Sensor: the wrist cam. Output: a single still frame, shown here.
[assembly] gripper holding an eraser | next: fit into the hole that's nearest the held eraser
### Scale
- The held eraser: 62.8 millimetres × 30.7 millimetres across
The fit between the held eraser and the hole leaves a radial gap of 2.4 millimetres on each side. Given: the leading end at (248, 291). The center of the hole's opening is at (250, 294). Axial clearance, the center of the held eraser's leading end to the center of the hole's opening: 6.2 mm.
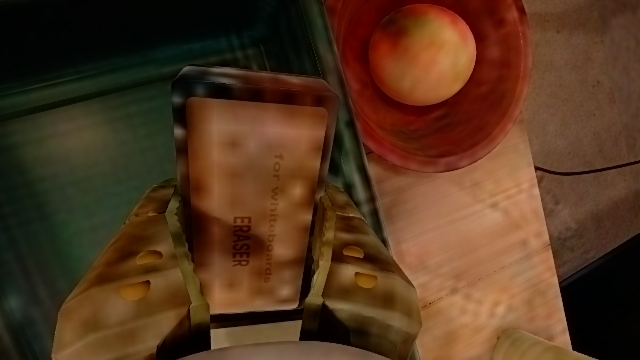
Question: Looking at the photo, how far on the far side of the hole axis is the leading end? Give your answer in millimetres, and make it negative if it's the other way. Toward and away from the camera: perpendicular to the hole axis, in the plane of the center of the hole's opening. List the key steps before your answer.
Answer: Leading end at (248, 291), hole at (250, 294)
Gap along the axis ≈ 6.2 mm
Pushed straight in, it lands at (247, 300)
Its miss has a component of 6.5 px to the near side
Scale that way ≈ 1.13 px/mm
Offset = 6.5 / 1.13 = 5.8 mm
=> -5.8

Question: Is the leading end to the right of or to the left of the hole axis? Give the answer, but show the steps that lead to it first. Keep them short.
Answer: Leading end at (248, 291), hole at (250, 294)
Gap along the axis ≈ 6.2 mm
Pushed straight in, it lands at (247, 300)
Its miss has a component of 2.5 px left
Scale that way ≈ 1.71 px/mm
Offset = 2.5 / 1.71 = 1.5 mm
=> left

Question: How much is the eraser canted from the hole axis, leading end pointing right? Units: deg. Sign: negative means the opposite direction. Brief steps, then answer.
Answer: Leading end at (248, 291)
50 mm back along its center line: (251, 222)
If it were straight, that would be at (253, 214)
The difference has a component of 0.7 px left
At about 1.95 px/mm, that's 0.7 / 1.95 = 0.4 mm
Its tail end leans asin(0.4 / 50) = 0° that way
=> 0

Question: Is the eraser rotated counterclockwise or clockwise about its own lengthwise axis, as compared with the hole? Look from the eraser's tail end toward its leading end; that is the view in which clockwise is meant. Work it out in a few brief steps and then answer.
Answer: Across its leading end, its midline runs from (192, 294) to (299, 289)
Matched to the hole, that would run from (192, 297) to (299, 287)
So it's rolled about 3° clockwise
=> clockwise

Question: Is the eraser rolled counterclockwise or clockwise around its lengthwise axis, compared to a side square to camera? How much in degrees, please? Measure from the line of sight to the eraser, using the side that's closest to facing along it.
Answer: counterclockwise, 3°

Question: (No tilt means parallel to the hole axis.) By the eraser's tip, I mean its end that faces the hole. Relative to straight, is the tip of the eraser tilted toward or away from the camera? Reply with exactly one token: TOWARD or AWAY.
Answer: AWAY

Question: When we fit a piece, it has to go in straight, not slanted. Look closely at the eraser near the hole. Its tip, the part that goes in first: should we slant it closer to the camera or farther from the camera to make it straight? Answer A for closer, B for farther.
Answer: A
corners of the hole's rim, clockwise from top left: (193, 279), (298, 273), (311, 309), (188, 321)
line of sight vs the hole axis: 51°
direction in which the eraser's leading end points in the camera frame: [-0.14, 0.87, 0.47]
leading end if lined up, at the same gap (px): (251, 285)
